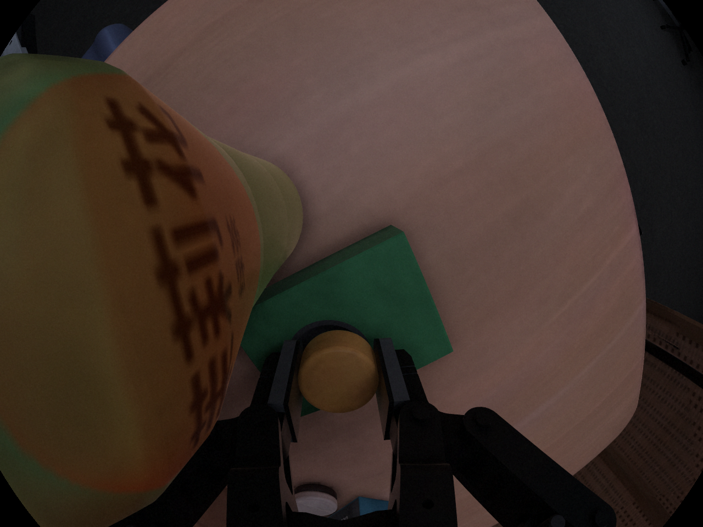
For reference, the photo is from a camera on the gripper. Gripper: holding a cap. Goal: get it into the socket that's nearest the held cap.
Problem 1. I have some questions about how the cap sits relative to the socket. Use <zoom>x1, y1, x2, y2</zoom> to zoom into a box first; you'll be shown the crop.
<zoom>240, 240, 420, 420</zoom>
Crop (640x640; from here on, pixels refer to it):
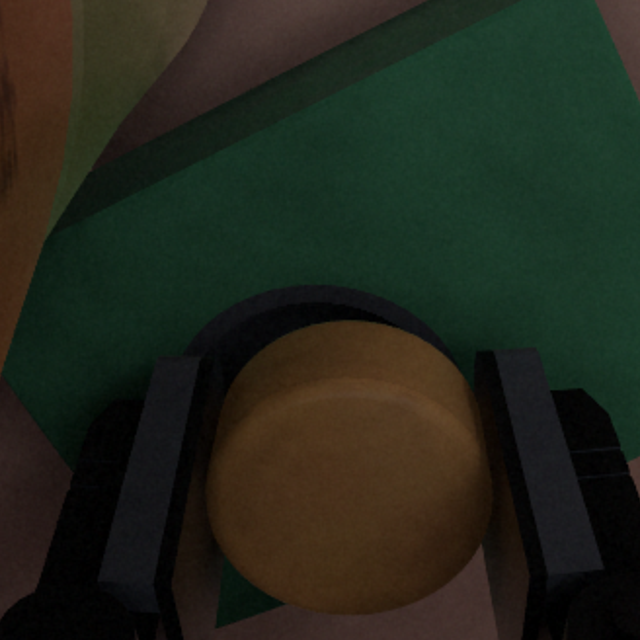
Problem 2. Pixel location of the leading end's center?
[350, 435]
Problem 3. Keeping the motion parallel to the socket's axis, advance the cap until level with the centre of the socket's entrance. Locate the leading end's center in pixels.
[349, 367]
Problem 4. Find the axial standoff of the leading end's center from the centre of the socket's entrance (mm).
16
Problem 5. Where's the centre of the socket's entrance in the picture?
[318, 418]
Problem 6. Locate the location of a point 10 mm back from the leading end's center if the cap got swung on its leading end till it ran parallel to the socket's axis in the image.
[351, 485]
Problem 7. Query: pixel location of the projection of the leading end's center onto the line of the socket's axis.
[316, 489]
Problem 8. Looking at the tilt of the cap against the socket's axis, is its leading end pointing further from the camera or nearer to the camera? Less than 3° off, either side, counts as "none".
further
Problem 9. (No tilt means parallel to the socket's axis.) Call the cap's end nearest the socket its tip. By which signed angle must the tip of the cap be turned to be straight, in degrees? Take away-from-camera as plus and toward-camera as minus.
-5°
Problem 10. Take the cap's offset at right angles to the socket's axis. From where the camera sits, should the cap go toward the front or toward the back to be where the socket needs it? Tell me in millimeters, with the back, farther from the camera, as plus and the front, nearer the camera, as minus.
+8 mm
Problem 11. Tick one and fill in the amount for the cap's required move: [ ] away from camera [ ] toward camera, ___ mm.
Away from camera, 8 mm
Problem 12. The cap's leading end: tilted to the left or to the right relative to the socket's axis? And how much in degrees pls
1° right
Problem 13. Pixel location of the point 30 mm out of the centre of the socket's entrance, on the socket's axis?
[314, 561]
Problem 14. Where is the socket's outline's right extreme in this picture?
[449, 418]
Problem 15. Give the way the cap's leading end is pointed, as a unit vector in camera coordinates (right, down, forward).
[-0.04, -0.16, 0.99]
